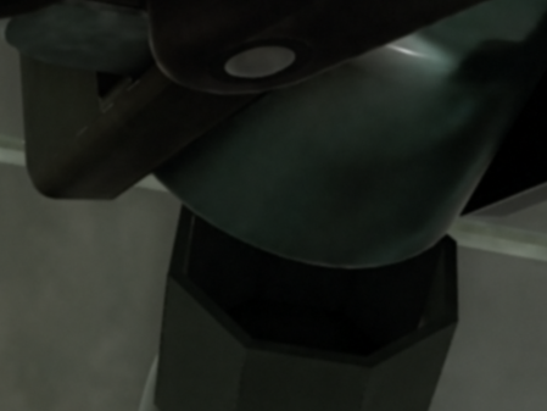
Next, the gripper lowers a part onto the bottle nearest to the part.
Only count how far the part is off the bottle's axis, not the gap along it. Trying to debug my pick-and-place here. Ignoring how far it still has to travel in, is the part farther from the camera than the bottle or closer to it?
Farther
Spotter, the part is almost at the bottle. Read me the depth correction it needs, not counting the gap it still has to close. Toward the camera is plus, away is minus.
+2.5 mm
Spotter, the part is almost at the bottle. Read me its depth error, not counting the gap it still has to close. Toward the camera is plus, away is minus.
-2.5 mm
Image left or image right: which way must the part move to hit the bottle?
Image right
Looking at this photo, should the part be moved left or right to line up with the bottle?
It should be moved right.
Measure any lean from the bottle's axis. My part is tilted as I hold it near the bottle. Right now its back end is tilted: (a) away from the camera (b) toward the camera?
a
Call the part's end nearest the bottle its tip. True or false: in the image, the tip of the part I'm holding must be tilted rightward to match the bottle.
True
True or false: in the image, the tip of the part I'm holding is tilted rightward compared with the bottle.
False
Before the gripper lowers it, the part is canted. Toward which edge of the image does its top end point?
Right
